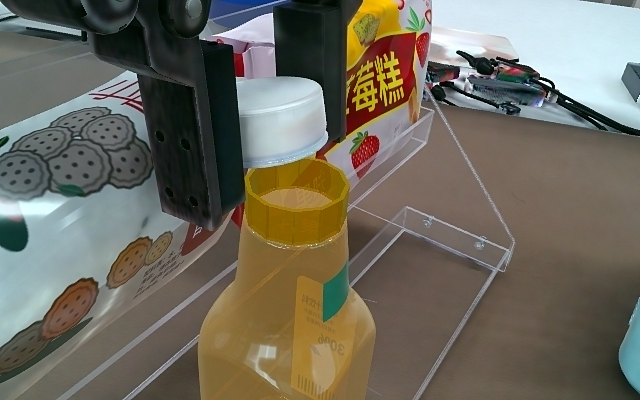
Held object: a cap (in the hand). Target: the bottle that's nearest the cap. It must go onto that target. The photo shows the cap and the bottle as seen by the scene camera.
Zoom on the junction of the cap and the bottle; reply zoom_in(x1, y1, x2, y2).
zoom_in(100, 10, 410, 320)
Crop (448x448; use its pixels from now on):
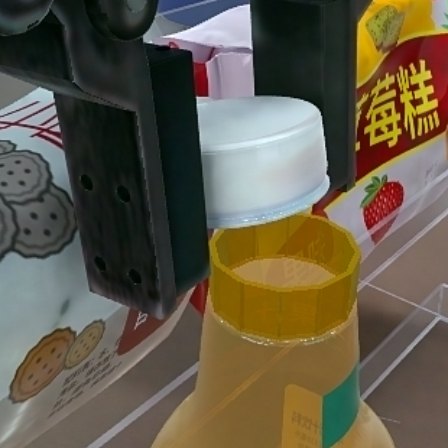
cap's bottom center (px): [242, 193]
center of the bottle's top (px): [285, 247]
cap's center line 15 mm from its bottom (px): [232, 127]
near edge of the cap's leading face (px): [236, 228]
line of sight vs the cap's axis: 69.7°
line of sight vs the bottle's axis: 57.7°
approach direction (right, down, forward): [-0.07, 0.83, 0.56]
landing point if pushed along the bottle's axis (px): [241, 222]
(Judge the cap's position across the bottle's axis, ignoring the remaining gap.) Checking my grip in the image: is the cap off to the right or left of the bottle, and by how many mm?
Left, 9.8 mm
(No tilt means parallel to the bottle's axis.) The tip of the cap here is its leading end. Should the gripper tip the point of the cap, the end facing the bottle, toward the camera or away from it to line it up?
Away from it
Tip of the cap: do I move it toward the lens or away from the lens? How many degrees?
Away from the lens, 7.6°
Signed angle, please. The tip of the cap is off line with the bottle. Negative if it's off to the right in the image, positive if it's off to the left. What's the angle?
-9.3°
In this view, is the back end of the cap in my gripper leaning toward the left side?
Yes
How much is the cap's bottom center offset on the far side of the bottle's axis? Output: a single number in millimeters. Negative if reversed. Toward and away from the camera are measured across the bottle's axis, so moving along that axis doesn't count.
9.9
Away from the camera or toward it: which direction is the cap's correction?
Toward the camera.
